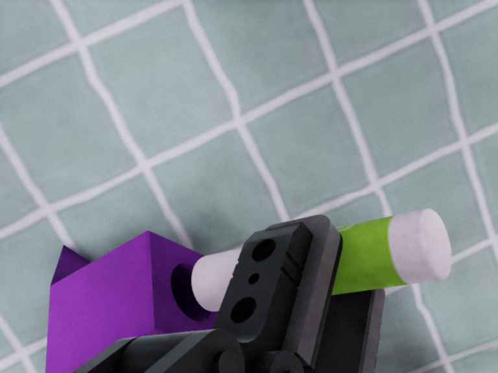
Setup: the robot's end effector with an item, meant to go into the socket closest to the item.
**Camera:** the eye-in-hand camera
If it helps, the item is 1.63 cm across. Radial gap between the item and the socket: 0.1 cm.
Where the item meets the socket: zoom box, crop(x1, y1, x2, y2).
crop(110, 73, 410, 373)
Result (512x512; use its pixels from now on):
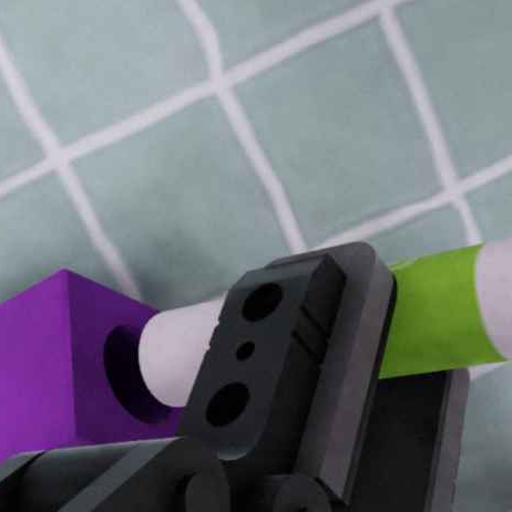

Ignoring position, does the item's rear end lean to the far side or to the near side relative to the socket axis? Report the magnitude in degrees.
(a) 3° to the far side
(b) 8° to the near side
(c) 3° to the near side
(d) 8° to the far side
b

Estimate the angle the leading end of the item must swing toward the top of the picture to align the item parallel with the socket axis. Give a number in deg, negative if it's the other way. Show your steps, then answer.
Leading end at (169, 359)
50 mm back along its center line: (428, 313)
If it were straight, that would be at (419, 237)
The difference has a component of 70.5 px toward the bottom of the picture
At about 6.88 px/mm, that's 70.5 / 6.88 = 10.2 mm
Its rear end leans asin(10.2 / 50) = 12° that way, so its leading end points toward the top of the picture
=> -12

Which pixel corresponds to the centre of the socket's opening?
(140, 373)

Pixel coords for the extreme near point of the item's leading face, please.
(138, 372)

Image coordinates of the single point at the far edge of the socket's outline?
(167, 360)

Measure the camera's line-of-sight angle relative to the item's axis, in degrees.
49

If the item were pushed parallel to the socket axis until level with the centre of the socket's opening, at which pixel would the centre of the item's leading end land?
(140, 373)
